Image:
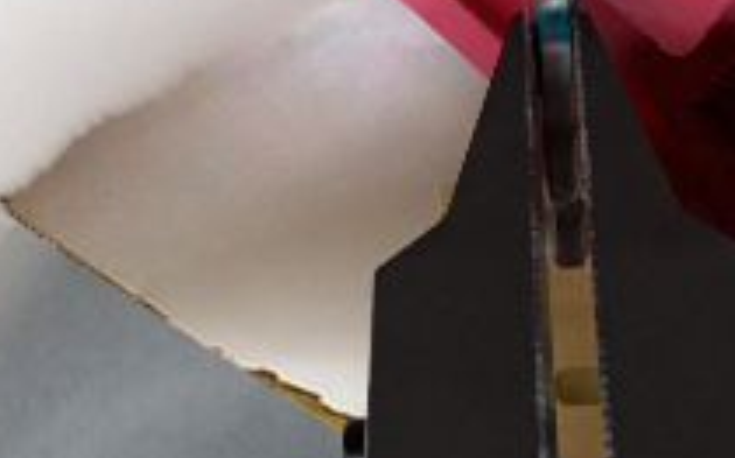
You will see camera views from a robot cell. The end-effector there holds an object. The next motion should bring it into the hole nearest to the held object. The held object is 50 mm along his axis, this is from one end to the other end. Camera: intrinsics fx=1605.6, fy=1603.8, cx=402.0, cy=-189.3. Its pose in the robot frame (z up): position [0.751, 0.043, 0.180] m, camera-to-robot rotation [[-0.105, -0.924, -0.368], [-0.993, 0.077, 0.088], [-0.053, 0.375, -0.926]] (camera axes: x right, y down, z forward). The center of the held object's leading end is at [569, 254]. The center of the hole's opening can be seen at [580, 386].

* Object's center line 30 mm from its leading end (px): [557, 45]
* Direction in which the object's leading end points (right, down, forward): [0.10, 0.82, 0.57]
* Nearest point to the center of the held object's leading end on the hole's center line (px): [569, 251]
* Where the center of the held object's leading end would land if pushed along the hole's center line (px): [580, 389]

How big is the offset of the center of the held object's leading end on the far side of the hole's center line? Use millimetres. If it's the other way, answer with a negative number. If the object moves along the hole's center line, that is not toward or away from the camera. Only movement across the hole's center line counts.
-0.5

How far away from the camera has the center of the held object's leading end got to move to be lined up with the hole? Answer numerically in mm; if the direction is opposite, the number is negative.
0.5

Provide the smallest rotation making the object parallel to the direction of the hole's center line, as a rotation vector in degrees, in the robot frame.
[0, 13, 1]

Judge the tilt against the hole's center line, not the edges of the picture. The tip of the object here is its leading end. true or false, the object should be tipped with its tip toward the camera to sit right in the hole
true

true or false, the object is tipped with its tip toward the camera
false

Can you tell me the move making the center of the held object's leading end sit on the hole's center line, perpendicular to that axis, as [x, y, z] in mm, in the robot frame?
[0.0, 0.0, -0.5]
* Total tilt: 13°
